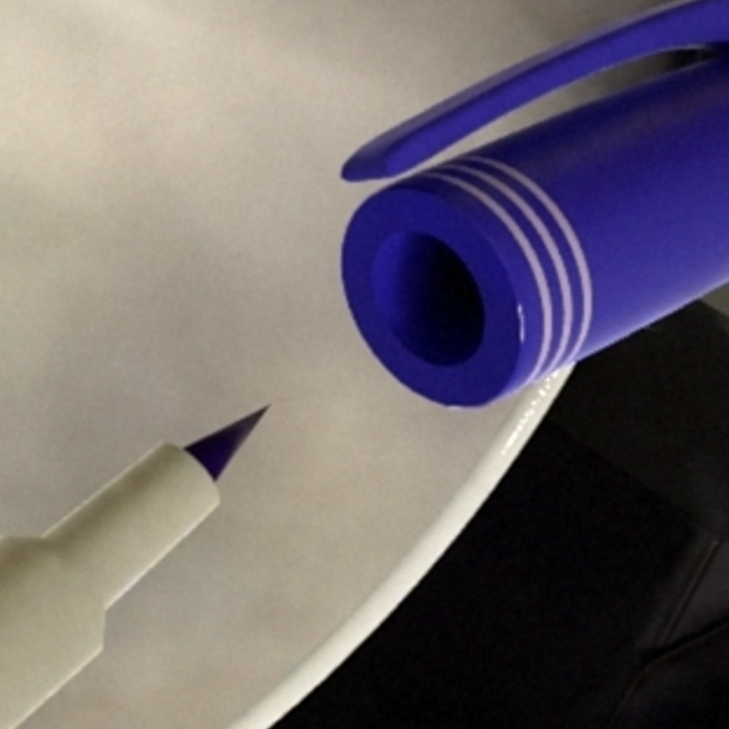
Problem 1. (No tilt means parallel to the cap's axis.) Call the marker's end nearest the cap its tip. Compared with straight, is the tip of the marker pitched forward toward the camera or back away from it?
The tip is pitched forward toward the camera.

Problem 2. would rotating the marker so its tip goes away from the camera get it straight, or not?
yes

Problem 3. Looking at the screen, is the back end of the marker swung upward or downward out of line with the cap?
downward

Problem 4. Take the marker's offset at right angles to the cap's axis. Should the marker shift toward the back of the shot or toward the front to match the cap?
Toward the back
